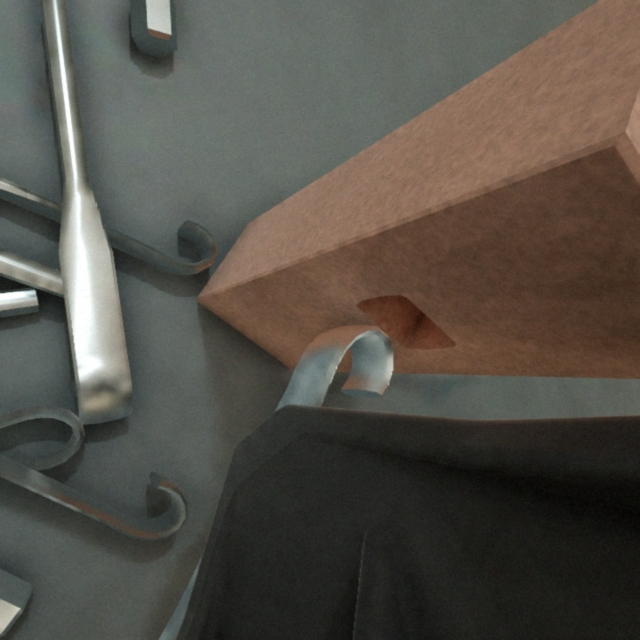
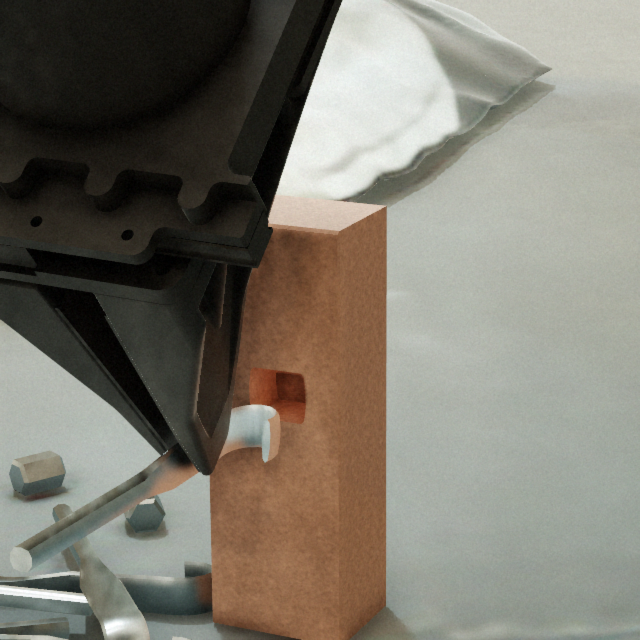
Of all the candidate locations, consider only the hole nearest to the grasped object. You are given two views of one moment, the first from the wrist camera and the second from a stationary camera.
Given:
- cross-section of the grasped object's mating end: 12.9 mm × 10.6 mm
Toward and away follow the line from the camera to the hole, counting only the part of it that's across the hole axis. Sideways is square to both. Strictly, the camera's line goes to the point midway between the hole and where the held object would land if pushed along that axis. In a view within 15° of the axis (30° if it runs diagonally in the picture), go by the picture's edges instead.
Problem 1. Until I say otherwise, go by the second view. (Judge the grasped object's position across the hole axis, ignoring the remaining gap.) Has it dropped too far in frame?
Yes
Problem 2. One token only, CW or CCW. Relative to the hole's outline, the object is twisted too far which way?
CW
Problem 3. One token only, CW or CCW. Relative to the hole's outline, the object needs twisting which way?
CCW
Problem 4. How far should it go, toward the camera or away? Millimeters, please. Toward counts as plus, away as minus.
+5.8 mm
